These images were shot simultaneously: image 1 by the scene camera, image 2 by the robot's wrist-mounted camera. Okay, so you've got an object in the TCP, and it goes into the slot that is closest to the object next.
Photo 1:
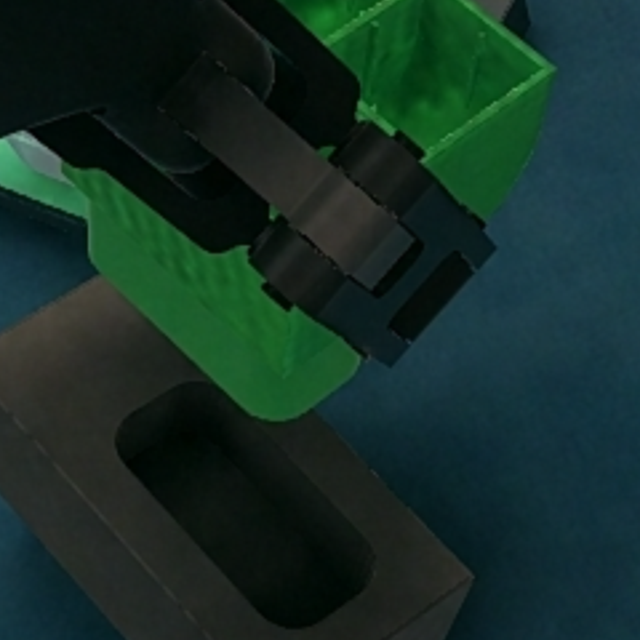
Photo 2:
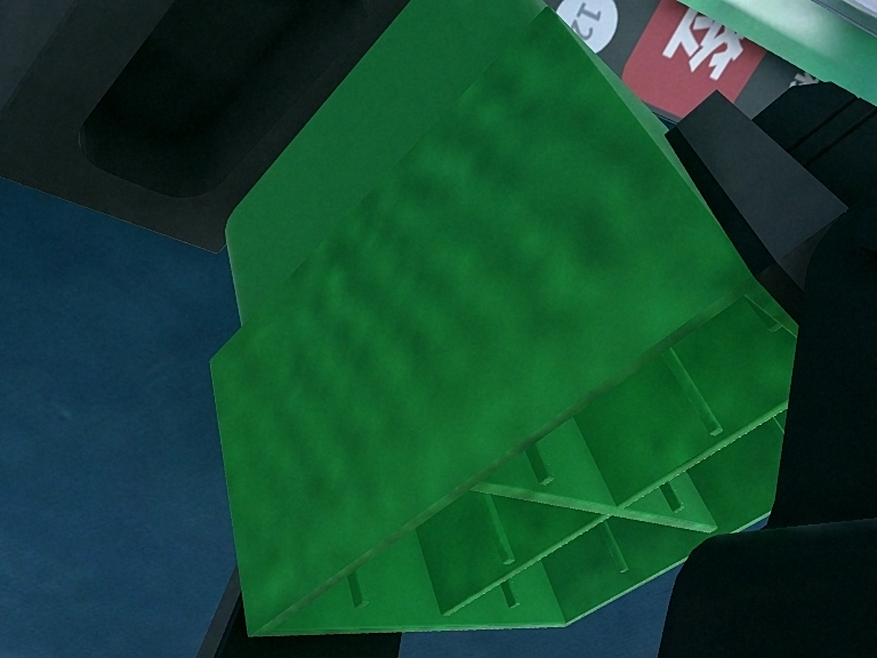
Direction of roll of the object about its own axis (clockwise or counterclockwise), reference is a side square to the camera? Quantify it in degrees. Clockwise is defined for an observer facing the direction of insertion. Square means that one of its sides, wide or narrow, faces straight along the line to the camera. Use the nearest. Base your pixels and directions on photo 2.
Counterclockwise, 29°
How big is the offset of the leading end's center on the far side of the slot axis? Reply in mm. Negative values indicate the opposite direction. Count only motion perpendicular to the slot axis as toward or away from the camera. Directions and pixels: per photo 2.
-8
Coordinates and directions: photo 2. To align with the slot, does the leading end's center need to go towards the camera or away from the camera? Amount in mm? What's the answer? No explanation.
Away, 8 mm
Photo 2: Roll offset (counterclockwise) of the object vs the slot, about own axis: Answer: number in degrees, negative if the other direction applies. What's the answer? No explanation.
+2
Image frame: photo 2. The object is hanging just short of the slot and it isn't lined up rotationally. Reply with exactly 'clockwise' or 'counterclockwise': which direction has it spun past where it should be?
counterclockwise
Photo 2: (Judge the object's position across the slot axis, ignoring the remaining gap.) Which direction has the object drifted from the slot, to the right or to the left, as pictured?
It has drifted to the right.
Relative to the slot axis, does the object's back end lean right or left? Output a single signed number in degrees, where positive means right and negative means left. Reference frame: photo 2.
0
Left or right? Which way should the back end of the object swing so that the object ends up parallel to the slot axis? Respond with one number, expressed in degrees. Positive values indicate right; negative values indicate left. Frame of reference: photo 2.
0
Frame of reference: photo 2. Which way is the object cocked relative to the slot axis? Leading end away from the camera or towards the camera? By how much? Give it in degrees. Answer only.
Away, 5°
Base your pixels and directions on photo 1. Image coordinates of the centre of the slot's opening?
[244, 501]
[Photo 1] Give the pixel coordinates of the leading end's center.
[222, 300]
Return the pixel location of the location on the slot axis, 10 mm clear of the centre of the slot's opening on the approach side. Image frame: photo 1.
[251, 475]
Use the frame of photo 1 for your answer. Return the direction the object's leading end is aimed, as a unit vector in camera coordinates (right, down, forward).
[-0.03, 0.51, 0.86]
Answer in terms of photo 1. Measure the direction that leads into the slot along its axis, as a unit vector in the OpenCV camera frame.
[-0.12, 0.52, 0.85]
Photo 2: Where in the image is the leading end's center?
[392, 150]
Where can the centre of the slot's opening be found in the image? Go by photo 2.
[221, 79]
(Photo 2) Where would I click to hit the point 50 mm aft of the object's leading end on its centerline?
[509, 431]
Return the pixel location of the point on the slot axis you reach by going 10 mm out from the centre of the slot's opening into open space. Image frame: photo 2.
[230, 115]
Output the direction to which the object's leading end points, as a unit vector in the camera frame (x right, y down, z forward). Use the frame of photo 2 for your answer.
[-0.29, -0.76, 0.58]
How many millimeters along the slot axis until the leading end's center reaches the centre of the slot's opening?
37 mm
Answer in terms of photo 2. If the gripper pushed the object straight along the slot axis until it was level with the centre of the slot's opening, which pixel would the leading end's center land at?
[334, 6]
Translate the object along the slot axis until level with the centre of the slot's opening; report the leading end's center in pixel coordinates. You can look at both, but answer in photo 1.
[198, 405]
